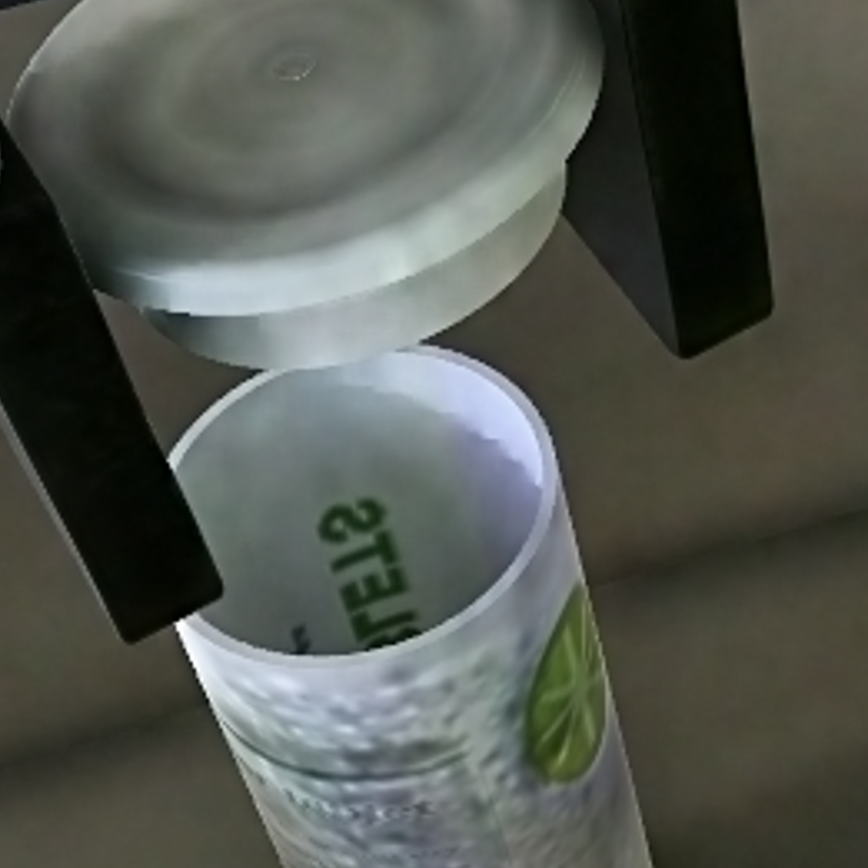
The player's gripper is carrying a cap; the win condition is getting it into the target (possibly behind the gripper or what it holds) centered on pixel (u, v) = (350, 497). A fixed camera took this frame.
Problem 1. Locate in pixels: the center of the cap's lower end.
[343, 206]
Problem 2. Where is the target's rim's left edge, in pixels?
[160, 557]
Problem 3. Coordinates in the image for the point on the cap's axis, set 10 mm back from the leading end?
[298, 77]
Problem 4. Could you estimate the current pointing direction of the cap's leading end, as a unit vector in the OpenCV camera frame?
[0.17, 0.68, 0.72]
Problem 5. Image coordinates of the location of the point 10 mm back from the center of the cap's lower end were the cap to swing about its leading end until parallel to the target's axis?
[306, 83]
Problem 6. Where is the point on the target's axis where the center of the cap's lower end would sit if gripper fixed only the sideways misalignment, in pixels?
[233, 148]
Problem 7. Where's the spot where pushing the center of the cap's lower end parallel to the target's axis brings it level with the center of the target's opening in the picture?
[448, 555]
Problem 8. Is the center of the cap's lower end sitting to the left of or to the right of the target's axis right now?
right
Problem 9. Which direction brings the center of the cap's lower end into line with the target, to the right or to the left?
left
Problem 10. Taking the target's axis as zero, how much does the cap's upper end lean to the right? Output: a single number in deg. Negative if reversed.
-2
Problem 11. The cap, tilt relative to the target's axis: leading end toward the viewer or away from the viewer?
toward
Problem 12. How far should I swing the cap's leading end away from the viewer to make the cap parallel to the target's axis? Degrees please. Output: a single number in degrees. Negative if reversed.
4
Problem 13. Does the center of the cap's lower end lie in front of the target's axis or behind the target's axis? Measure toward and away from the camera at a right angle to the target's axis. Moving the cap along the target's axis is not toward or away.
in front
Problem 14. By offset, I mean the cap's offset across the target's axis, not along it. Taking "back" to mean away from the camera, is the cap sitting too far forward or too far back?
too far forward
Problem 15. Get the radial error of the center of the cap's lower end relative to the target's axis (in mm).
9.5 mm
